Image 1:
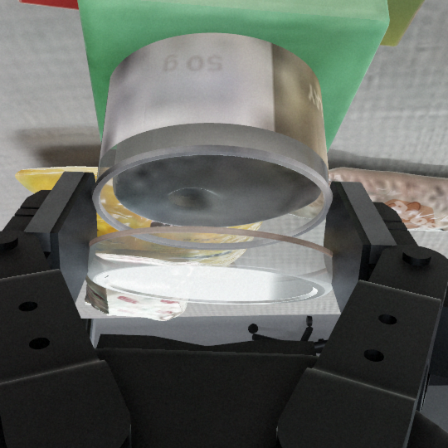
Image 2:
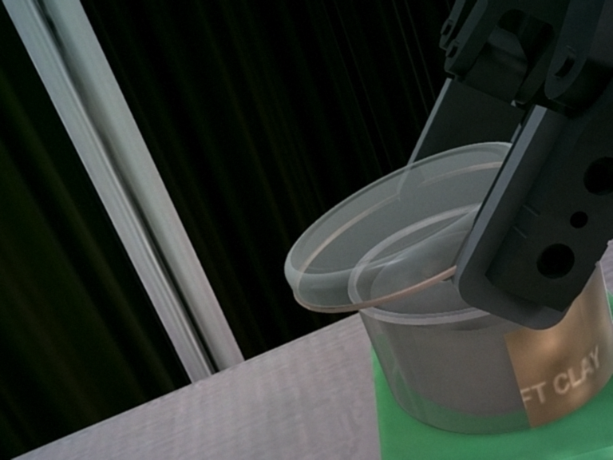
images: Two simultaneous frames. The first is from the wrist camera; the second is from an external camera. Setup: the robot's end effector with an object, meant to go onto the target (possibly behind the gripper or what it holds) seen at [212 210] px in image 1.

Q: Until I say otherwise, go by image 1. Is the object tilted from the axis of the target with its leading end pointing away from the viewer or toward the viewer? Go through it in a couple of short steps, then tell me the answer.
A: If it were straight, the object would be seen about 70° from end-on
It's seen about 78° from end-on
Its tail end leans 78 - 70 = 8° away from the viewer, so its leading end points toward the viewer
Final answer: toward
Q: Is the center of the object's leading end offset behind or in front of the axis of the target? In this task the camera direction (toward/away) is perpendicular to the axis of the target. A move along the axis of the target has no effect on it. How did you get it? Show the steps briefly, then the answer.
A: Image 1: leading end at (211, 256), target at (212, 210)
Image 2: leading end at (411, 233), target at (462, 249)
Let g be the gap along the axis, d the offset away from image 1's camera, and s the offset to the right in image 1
s ≈ 0.1 mm
In image 1 it looks 12.0 mm out along the axis: 0.91 g + 0.4 d = 12.0
In image 2 it looks -10.2 mm across the axis (right is positive): -0.99 d + 0.16 s = -10.2
Solving: g = 8.7 mm, d = 10.3 mm
Final answer: behind
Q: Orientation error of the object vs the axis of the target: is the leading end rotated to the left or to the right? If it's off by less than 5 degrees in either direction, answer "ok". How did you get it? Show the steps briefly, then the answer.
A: Leading end at (211, 256)
10 mm back along its center line: (209, 296)
If it were straight, that would be at (211, 295)
The difference has a component of 1.5 px to the left
At about 4.01 px/mm, that's 1.5 / 4.01 = 0.4 mm
Its tail end leans asin(0.4 / 10) = 2° that way, so its leading end points to the right
Final answer: ok
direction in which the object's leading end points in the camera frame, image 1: [0.05, -0.95, 0.31]
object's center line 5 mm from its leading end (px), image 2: (402, 215)
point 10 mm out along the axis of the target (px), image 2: (451, 212)
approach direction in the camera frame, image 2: [0.35, 0.88, 0.31]
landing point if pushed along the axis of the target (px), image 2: (422, 264)
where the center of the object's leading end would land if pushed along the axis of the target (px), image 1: (212, 226)
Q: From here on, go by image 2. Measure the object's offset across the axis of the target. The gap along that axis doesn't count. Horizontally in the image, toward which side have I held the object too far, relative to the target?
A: The left.
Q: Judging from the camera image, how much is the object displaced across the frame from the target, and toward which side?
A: 10.3 mm toward the left
